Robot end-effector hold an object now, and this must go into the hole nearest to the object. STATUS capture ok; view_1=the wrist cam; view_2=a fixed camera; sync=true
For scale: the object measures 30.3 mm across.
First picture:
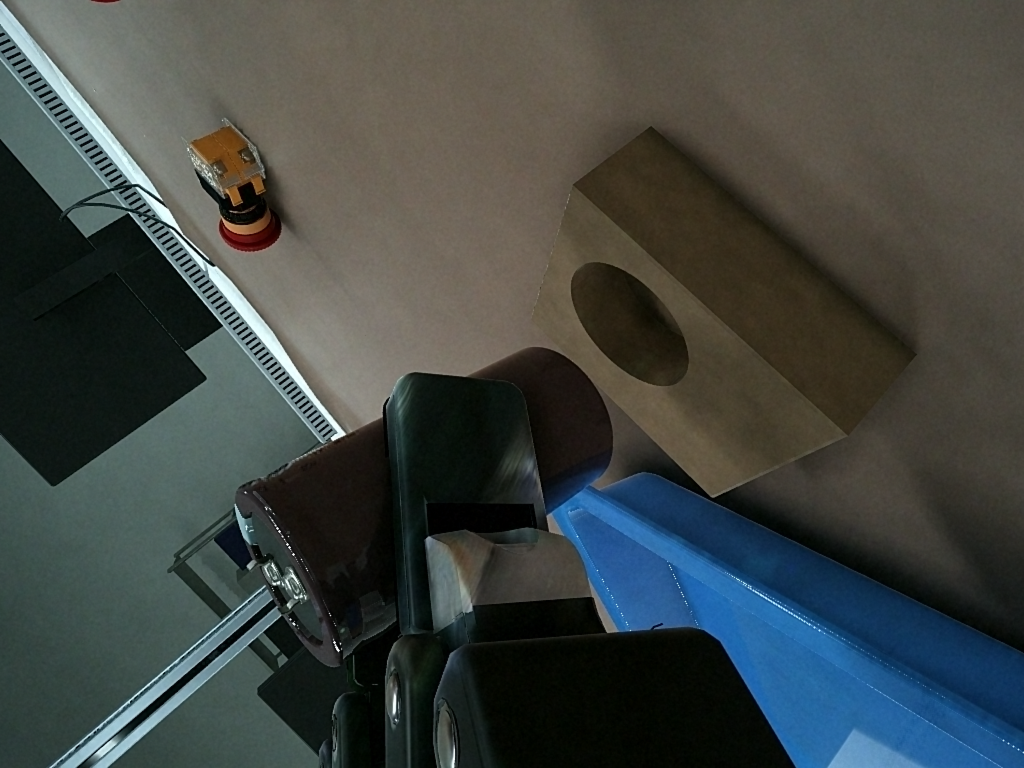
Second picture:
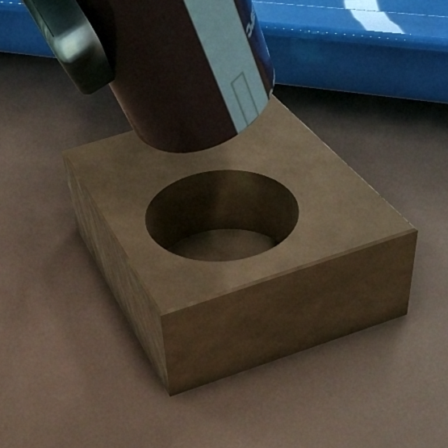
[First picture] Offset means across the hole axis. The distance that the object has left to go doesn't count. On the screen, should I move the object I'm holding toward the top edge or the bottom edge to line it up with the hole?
top
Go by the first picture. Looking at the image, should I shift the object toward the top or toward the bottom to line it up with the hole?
Shift it toward the top of the image.
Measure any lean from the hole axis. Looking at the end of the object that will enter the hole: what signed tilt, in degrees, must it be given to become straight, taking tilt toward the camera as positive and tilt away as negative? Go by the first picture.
18.1°
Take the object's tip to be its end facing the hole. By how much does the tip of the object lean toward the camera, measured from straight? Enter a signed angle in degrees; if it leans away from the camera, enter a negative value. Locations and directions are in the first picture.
-18.1°
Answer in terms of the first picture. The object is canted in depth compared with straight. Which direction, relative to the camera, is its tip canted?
Away from the camera
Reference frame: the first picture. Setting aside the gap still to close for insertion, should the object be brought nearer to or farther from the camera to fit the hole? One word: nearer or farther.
farther
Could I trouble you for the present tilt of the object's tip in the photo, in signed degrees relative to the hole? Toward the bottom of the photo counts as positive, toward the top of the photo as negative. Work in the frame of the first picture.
+9.3°
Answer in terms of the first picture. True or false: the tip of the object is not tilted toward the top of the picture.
True
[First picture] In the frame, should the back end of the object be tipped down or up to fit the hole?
down
